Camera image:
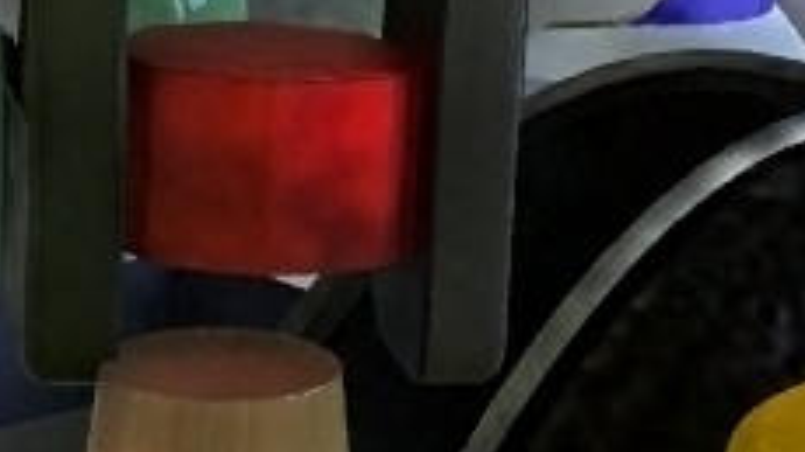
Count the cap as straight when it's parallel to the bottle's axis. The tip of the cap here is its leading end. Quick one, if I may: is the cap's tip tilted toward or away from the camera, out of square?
Toward

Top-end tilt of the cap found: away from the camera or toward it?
The top end is tilted 3° away from the camera.

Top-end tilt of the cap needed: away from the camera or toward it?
The top end needs tilting 3° toward the camera.

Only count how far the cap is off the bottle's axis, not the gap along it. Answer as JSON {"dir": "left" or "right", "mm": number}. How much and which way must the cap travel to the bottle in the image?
{"dir": "left", "mm": 2.4}

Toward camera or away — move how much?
9.2 mm toward the camera.
